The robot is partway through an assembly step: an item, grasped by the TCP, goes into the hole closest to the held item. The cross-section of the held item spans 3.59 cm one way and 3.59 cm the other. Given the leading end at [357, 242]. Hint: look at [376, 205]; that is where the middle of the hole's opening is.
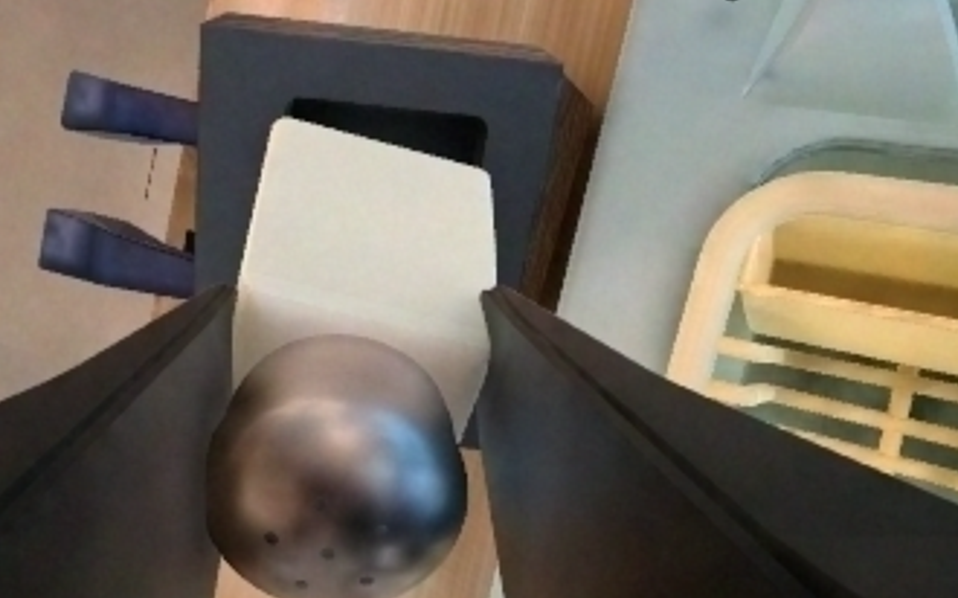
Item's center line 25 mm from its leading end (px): [351, 306]
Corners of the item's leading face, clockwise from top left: [276, 111], [493, 170], [429, 358], [232, 309]
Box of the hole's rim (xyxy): [273, 95, 489, 304]
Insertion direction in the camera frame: [0.03, -0.40, 0.92]
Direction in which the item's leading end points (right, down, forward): [0.04, -0.43, 0.90]
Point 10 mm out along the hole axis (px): [376, 219]
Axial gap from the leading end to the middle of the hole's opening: 34.2 mm
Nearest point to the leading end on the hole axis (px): [375, 262]
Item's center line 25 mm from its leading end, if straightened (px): [352, 300]
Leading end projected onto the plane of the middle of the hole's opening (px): [362, 188]
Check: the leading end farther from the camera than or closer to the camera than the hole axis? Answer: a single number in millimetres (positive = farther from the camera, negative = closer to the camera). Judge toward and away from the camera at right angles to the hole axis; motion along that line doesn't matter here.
-3.4
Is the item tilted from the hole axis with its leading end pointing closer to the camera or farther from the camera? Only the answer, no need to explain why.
Closer
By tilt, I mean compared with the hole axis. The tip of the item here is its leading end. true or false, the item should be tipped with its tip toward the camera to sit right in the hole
false
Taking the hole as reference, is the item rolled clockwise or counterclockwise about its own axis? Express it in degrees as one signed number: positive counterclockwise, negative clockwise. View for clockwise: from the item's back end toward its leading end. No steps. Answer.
-9.1
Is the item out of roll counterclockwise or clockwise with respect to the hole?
Clockwise
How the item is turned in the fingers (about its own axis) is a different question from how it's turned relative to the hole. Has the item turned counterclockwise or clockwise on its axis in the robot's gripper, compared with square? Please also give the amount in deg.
14.5 deg clockwise
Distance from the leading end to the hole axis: 4.7 mm
